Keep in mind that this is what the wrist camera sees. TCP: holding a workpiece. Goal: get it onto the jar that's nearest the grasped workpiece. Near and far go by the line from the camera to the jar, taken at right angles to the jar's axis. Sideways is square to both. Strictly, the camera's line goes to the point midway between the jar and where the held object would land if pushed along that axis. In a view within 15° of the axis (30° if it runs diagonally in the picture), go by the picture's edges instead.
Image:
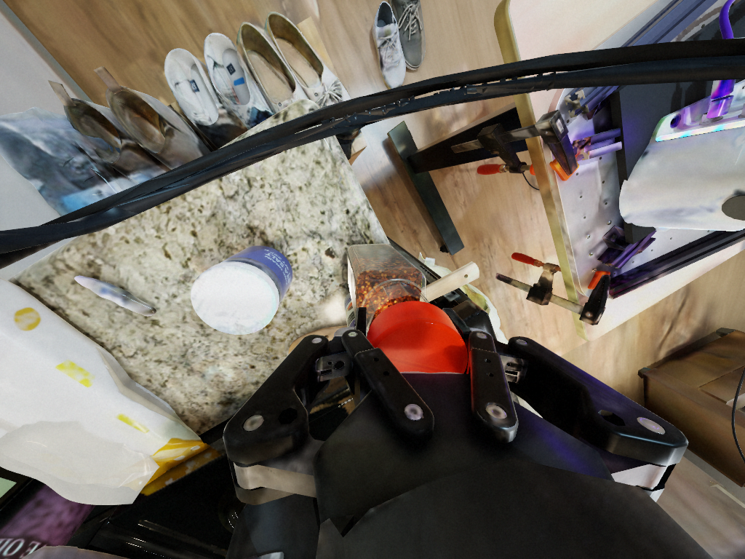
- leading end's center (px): (410, 340)
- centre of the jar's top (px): (403, 326)
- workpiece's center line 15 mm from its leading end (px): (414, 356)
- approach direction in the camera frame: [-0.17, -0.36, 0.92]
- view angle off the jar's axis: 38°
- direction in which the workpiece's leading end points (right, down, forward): [0.00, -0.36, 0.93]
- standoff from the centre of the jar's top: 12.3 mm
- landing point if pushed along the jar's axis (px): (404, 329)

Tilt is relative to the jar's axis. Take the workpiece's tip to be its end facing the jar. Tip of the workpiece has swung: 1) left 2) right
2

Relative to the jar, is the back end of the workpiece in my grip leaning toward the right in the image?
No

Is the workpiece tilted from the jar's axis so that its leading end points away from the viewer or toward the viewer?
away

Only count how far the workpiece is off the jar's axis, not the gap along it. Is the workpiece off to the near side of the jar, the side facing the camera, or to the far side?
far

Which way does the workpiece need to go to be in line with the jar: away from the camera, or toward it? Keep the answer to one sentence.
It needs to go toward the camera.
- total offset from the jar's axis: 2.5 mm
